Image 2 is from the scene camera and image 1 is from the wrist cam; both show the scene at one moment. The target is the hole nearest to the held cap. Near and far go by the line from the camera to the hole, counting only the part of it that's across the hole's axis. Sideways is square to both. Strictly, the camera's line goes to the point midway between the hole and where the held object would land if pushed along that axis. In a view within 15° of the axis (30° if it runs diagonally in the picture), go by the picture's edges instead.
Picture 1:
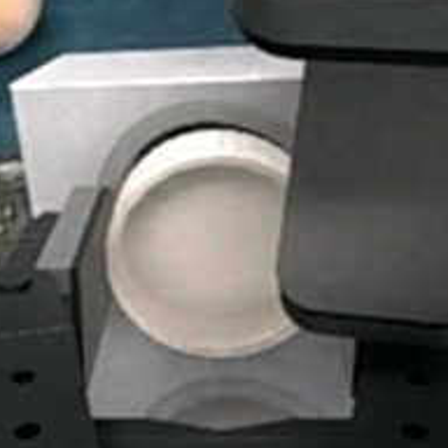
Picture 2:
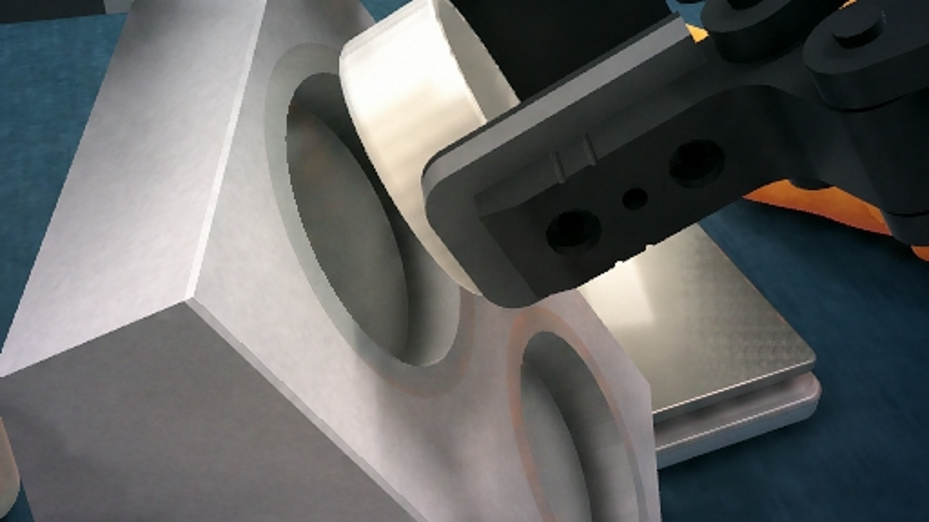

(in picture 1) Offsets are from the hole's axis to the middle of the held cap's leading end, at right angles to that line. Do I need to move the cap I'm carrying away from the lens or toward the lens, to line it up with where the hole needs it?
I need to move it away from the lens.
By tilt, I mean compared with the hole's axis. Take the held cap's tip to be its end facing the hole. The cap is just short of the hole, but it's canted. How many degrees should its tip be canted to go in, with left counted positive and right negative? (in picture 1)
-11°
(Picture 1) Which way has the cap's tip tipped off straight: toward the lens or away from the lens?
Away from the lens, by 6°.
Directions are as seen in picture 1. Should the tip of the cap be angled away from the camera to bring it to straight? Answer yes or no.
no
